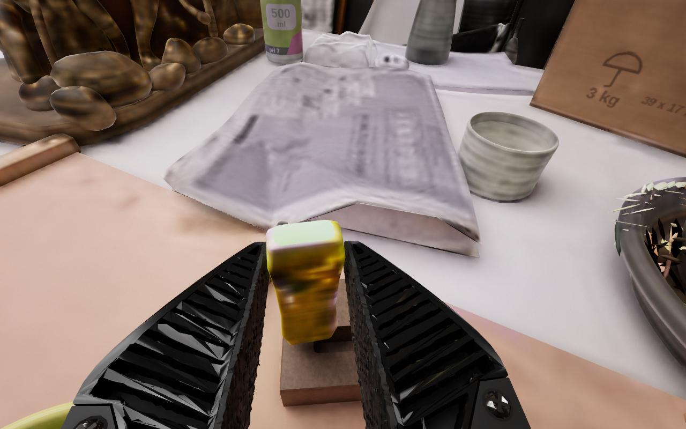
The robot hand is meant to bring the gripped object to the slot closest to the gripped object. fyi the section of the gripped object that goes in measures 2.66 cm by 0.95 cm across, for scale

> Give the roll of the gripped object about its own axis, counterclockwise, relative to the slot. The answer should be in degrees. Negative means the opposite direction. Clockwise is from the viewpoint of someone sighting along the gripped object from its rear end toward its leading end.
7
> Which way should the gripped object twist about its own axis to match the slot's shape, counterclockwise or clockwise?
Clockwise
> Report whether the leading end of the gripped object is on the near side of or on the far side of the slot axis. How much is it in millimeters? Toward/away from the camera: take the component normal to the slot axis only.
1.3 mm to the near side
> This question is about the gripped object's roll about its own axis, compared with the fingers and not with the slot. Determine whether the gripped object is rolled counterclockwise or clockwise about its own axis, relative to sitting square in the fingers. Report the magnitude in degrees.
7° counterclockwise
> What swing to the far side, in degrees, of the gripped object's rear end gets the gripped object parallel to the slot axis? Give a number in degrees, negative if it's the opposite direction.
10
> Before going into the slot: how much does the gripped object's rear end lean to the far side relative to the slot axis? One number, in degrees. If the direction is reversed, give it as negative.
-10
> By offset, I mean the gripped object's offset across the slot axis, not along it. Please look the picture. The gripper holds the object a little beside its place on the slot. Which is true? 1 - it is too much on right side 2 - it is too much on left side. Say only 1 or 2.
2
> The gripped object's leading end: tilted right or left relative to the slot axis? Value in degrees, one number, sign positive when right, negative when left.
-1
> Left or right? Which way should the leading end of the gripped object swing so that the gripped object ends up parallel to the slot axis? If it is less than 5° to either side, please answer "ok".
ok
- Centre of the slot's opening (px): (342, 338)
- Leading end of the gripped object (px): (309, 333)
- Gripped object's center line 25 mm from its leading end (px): (308, 318)
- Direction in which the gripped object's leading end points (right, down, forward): [-0.07, 0.59, 0.80]
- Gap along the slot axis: 7.8 mm
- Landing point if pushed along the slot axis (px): (310, 340)
